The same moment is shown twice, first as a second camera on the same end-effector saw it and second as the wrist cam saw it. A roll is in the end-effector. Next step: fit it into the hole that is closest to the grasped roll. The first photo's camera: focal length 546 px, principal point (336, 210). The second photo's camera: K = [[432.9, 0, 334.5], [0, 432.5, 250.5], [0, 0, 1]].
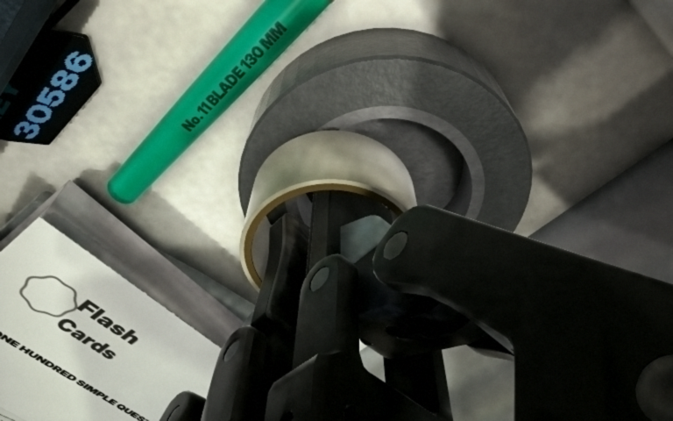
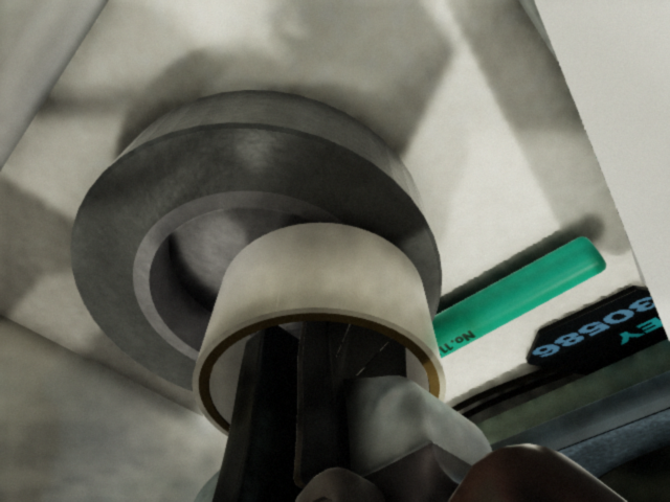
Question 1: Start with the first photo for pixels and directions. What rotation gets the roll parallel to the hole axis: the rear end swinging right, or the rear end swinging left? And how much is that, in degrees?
0°

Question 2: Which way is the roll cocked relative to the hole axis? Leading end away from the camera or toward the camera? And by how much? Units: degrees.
away, 1°
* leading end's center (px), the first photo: (333, 202)
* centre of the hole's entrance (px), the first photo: (383, 197)
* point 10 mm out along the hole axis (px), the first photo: (385, 219)
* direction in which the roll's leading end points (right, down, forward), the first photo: [0.01, -0.58, 0.81]
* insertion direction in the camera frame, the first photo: [0.02, -0.59, 0.81]
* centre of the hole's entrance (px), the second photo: (260, 300)
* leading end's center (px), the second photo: (322, 307)
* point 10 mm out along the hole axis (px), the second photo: (254, 333)
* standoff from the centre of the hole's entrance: 2 mm
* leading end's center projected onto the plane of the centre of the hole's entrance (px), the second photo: (322, 300)
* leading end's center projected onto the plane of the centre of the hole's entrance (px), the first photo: (333, 198)
